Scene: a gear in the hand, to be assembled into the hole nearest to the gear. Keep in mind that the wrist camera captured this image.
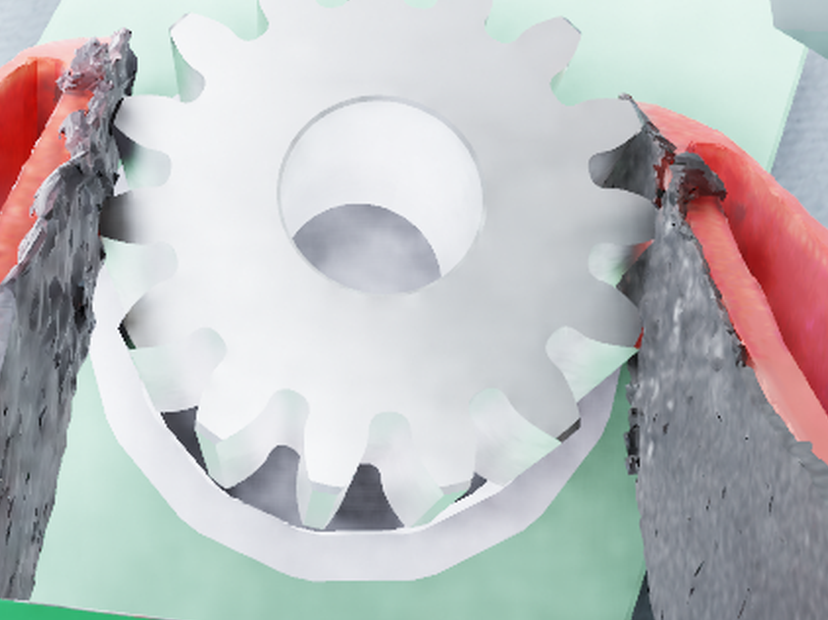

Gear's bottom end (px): [360, 283]
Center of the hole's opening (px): [358, 284]
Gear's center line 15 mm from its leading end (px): [372, 234]
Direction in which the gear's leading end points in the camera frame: [-0.04, 0.45, 0.89]
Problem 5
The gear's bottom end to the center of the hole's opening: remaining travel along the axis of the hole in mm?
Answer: Unclear from nearly end-on: probably 0 to 5 mm. A look from the side would settle it.
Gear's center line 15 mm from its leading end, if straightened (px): [372, 253]
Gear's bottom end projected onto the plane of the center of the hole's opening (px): [358, 287]
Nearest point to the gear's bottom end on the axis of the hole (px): [360, 280]
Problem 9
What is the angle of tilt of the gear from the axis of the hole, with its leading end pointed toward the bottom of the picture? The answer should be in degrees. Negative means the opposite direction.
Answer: +6
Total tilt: 6°
